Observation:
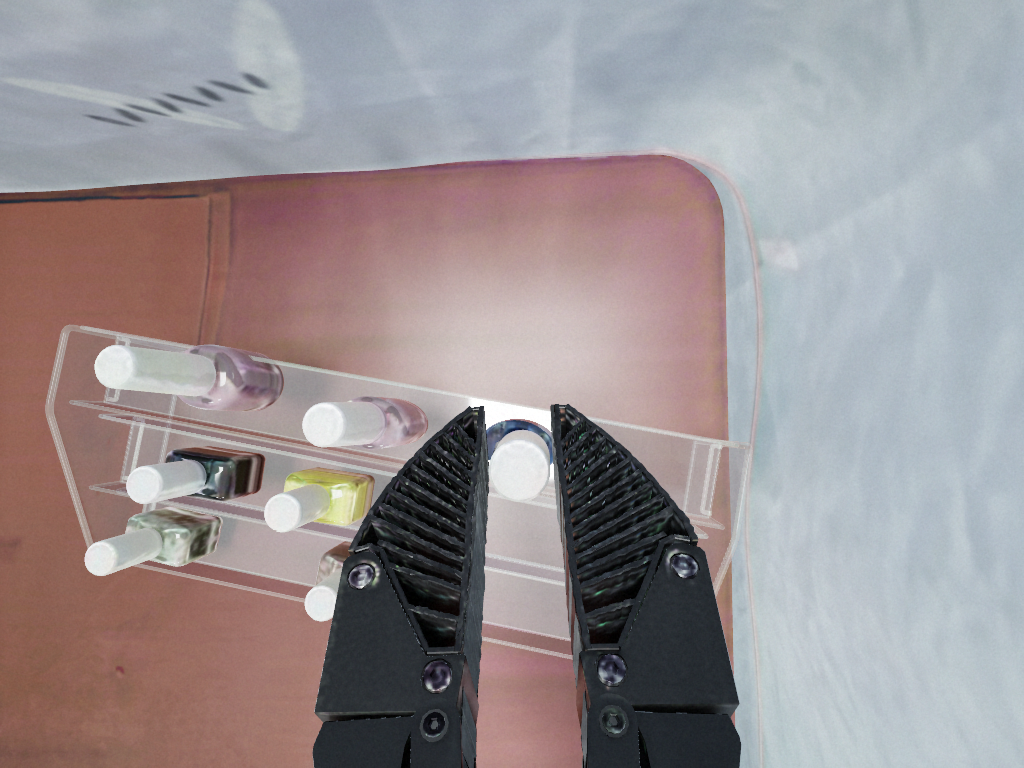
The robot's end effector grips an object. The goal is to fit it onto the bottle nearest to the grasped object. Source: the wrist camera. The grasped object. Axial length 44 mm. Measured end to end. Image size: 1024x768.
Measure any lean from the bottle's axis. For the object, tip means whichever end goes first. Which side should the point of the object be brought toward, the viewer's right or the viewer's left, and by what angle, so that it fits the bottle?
The viewer's right, 2°
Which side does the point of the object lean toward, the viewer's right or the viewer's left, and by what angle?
The viewer's left, 2°
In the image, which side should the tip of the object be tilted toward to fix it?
Right
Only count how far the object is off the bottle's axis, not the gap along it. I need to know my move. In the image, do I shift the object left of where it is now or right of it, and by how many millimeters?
Left of it, 3.9 mm
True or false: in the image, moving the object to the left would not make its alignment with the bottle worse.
True
